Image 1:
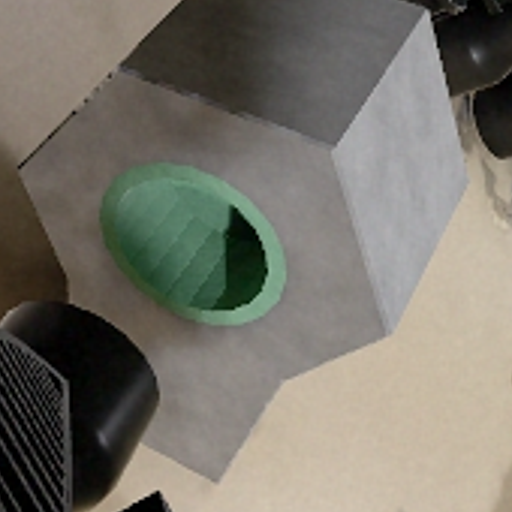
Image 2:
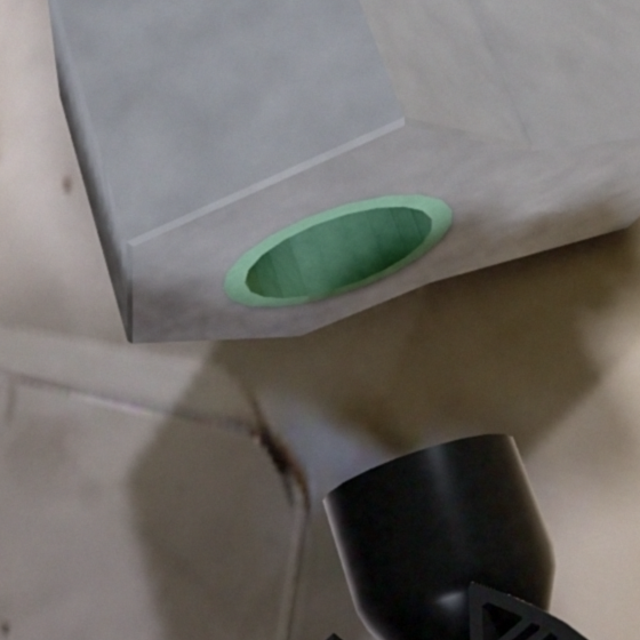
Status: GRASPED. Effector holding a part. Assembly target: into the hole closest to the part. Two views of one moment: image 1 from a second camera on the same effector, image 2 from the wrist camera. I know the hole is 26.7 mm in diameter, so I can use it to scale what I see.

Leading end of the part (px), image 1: (76, 369)
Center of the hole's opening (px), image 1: (188, 247)
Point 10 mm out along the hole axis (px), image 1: (160, 284)
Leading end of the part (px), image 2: (418, 471)
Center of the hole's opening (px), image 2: (339, 255)
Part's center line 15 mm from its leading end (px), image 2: (456, 583)
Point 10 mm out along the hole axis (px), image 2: (363, 321)
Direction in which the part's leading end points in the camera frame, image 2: [-0.30, -0.89, 0.33]
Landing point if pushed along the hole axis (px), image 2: (344, 262)
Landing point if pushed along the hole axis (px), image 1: (169, 245)
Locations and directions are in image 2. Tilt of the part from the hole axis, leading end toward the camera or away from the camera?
Away
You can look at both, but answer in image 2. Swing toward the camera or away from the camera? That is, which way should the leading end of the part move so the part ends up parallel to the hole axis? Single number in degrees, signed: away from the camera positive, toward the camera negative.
-5
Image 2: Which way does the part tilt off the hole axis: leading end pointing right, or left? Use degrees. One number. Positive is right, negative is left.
+1
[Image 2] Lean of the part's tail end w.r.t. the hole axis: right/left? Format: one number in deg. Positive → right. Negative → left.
-1
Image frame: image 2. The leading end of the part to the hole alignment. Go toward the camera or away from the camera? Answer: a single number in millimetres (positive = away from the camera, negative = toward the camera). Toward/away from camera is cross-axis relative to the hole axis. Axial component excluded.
-3.4
